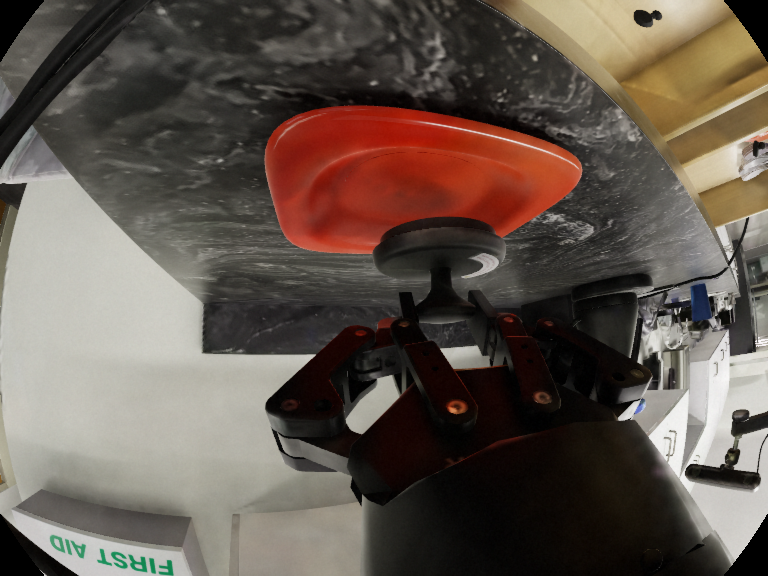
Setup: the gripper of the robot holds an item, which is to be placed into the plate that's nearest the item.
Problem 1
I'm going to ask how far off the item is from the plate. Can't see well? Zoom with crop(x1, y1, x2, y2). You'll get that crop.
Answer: crop(250, 30, 720, 500)
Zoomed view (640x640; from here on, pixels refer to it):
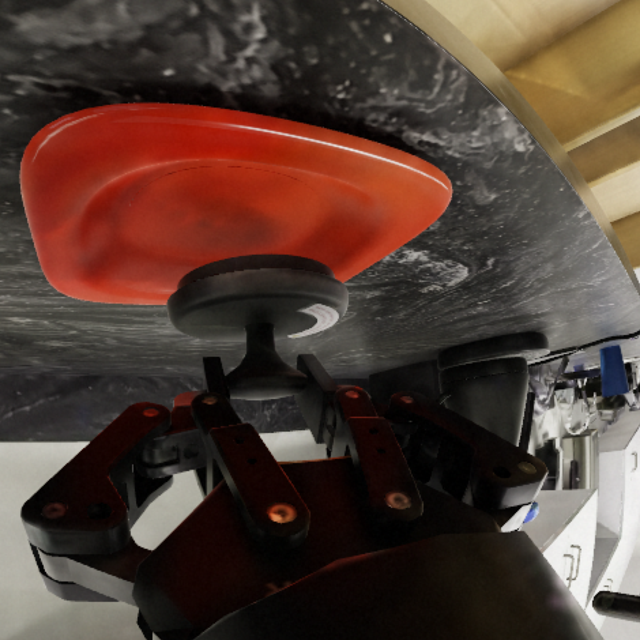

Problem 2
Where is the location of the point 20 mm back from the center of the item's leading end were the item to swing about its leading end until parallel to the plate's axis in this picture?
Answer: [260, 333]

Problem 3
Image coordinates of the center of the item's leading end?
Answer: [256, 287]

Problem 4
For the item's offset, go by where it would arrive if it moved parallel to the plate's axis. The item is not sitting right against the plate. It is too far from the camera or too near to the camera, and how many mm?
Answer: Too far from the camera, by 11.7 mm.

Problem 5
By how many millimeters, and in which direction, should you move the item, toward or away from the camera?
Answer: 11.7 mm toward the camera

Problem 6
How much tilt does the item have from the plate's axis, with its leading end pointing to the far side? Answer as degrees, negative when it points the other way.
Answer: 1

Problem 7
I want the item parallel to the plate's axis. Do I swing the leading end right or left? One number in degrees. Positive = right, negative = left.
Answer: -1

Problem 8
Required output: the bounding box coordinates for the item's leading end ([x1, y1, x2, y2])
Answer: [177, 254, 334, 310]

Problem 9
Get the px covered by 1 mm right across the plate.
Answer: 2.5

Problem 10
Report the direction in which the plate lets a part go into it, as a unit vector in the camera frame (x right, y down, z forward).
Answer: [-0.04, -0.98, 0.19]

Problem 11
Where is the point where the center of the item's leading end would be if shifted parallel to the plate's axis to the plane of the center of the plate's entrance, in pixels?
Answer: [253, 262]

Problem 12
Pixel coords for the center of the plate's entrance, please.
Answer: [223, 253]

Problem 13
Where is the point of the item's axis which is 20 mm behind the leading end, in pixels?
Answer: [259, 333]

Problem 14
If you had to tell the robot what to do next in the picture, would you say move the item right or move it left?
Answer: I'd say move it left.

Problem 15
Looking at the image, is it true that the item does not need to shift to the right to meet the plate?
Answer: Yes

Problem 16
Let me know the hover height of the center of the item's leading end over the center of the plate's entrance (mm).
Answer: 11.2

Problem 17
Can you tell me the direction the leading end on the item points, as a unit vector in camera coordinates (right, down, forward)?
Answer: [-0.03, -0.98, 0.20]
